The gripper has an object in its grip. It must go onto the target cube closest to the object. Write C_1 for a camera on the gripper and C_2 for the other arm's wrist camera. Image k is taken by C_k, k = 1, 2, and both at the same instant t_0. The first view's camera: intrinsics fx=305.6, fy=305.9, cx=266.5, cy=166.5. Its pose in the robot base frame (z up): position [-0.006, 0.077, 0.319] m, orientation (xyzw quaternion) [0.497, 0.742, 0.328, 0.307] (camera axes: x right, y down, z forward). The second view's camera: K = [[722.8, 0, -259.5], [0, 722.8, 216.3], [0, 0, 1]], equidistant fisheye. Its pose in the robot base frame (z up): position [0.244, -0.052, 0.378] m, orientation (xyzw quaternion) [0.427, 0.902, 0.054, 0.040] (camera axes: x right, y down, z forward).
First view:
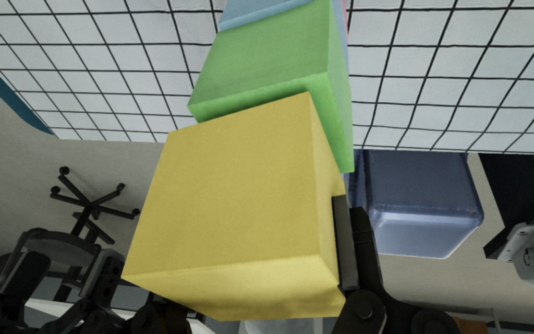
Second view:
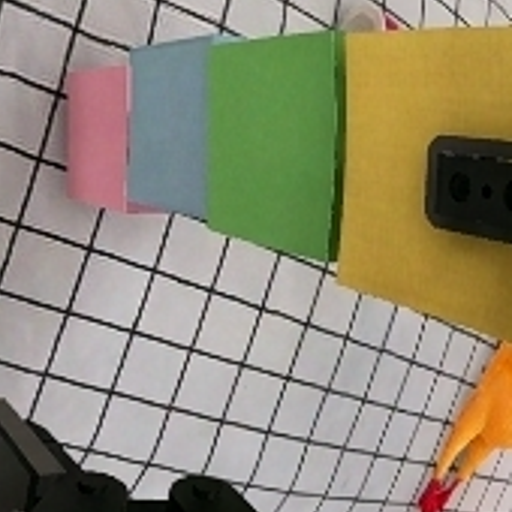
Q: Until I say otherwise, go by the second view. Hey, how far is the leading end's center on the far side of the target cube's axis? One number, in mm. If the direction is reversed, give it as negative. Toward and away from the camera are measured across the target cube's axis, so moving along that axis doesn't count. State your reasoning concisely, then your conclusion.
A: The second view: leading end at (407, 160), target cube at (403, 150)
The first view: leading end at (263, 159), target cube at (275, 142)
Let g be the gap along the axis, d the offset away from the second view's camera, and s the offset downward in the second view
s ≈ 3.0 mm
In the second view it looks 1.6 mm out along the axis: 0.78 g + 0.63 d = 1.6
In the first view it looks -5.1 mm across the axis (right is positive): 0.91 d + 0.41 s = -5.1
Solving: g = 7.7 mm, d = -7.0 mm
Answer: -7.0
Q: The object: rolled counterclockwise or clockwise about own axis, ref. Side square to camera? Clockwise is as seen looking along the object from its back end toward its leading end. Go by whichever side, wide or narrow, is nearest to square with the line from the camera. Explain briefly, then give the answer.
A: Across its leading end, its midline runs from (397, 274) to (408, 44)
Square to the camera, that would run from (394, 274) to (411, 44)
So it's rolled about 4° counterclockwise
Answer: counterclockwise
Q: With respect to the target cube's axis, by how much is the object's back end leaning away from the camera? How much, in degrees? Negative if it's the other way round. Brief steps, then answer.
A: If it were straight, the object would be seen about 51° from end-on
It's seen about 56° from end-on
Its back end leans 56 - 51 = 5° away from the camera, so its leading end points towards the camera
Answer: 5
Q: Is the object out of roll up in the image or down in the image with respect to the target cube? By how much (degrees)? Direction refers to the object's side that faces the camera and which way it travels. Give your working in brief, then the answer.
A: Across its leading end, its midline runs from (397, 274) to (408, 44)
Matched to the target cube, that would run from (396, 274) to (408, 44)
So it's rolled about 1° down in the image
Answer: down, 1°
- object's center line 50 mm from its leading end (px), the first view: (257, 248)
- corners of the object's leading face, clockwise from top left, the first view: (168, 131), (309, 89), (344, 182), (234, 202)
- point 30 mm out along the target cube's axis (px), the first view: (268, 189)
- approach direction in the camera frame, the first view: [0.13, -0.79, 0.60]
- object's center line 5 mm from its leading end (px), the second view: (419, 161)
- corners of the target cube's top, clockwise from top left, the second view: (332, 27), (459, 50), (452, 254), (326, 265)
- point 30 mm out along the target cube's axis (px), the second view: (471, 156)
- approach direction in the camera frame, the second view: [0.03, -0.13, 0.99]
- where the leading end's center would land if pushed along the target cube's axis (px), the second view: (390, 158)
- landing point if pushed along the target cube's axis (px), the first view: (265, 148)
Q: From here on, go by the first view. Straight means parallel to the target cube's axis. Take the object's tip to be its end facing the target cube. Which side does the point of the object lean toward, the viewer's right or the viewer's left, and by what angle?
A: The viewer's left, 5°
